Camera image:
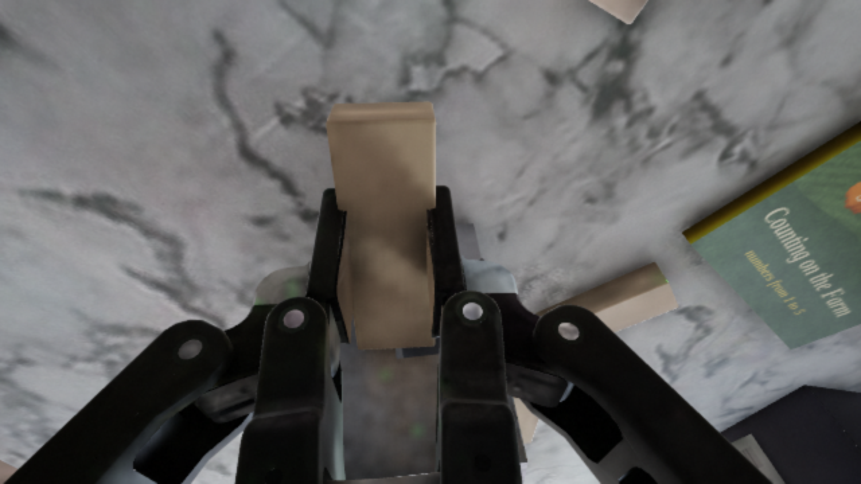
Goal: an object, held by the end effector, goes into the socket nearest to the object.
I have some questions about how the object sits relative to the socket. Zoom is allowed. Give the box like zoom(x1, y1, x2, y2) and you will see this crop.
zoom(170, 24, 630, 484)
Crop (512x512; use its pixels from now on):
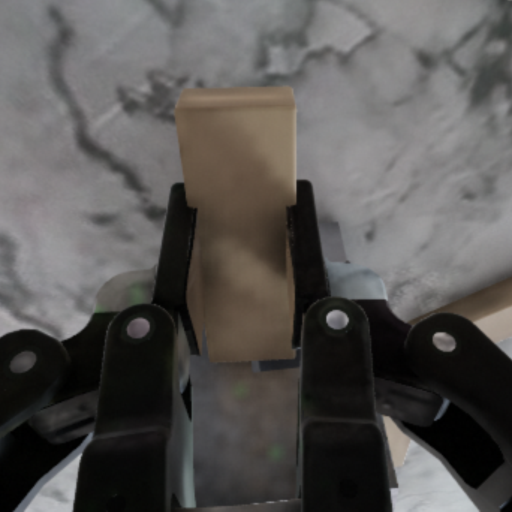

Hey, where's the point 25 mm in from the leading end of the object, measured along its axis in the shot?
(248, 279)

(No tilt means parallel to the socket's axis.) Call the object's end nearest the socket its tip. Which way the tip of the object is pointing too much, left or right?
It points too much to the left.

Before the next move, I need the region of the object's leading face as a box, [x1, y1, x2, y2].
[209, 325, 295, 364]

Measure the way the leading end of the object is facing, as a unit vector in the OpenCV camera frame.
[0.00, 0.83, 0.56]

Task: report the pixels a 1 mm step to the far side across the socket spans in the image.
2.7

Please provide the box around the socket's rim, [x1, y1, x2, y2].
[251, 320, 339, 372]

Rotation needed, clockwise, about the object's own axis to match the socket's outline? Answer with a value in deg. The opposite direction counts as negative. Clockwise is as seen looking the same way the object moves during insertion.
0

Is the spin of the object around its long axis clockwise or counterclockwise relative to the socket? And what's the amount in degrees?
0 deg

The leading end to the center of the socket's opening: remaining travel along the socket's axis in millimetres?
5 mm

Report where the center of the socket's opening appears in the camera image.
(293, 345)

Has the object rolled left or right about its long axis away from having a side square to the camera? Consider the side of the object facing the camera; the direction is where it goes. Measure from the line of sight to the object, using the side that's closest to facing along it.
Left

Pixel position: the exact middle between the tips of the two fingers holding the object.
(245, 211)

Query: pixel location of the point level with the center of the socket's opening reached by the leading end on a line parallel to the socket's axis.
(254, 352)

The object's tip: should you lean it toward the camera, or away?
away

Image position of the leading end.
(252, 343)
